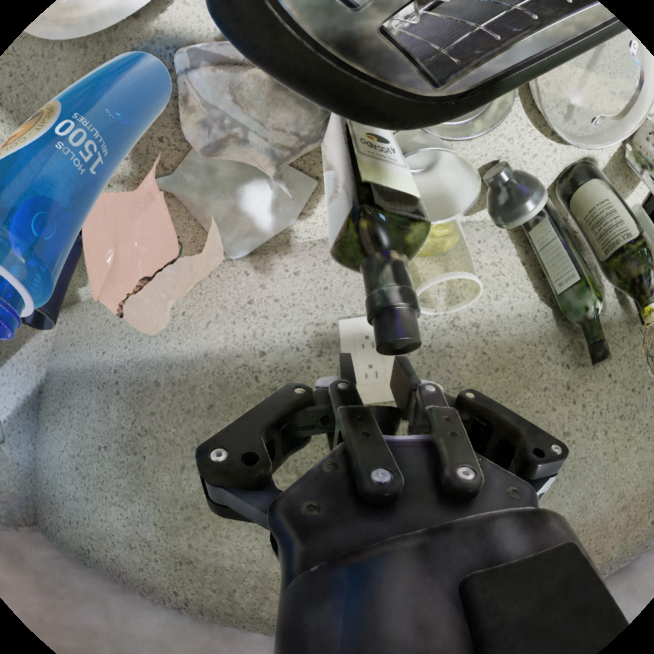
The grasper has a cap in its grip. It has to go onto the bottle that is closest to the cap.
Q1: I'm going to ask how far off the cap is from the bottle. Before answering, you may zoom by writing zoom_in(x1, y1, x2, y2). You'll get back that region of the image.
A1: zoom_in(290, 280, 470, 460)
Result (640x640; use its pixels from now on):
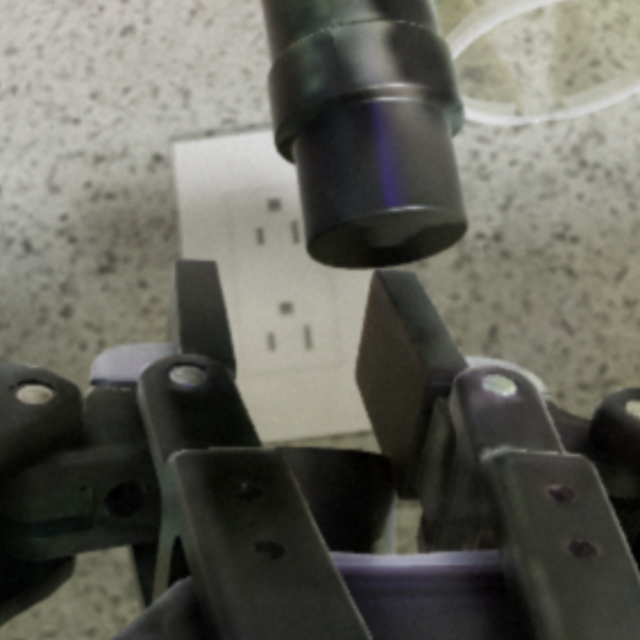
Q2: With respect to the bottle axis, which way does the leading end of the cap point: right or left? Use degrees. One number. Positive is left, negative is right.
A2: -7
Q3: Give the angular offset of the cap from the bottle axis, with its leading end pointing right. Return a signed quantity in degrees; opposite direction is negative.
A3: 7
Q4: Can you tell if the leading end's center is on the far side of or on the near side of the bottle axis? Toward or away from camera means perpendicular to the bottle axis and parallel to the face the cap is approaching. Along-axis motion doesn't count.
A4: Far side
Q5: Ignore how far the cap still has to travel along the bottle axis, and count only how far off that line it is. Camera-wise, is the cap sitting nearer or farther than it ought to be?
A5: farther
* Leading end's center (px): (296, 460)
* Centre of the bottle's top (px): (388, 242)
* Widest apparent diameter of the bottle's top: 166 px
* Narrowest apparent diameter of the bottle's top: 56 px
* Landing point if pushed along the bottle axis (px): (278, 283)
